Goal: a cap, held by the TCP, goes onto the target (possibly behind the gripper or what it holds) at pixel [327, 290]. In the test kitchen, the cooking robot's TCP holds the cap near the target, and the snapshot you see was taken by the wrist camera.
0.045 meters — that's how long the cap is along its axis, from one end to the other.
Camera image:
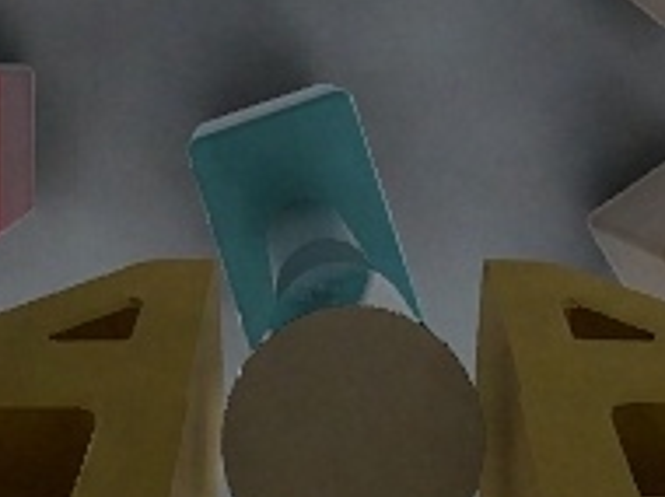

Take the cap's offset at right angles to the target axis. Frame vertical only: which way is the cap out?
Toward the bottom
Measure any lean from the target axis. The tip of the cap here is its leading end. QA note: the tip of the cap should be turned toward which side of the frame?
Left
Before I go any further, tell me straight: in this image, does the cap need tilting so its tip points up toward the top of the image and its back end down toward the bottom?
Yes
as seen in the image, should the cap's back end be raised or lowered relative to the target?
it should be lowered.
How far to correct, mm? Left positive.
1.0 mm
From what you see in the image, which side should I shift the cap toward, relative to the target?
The left
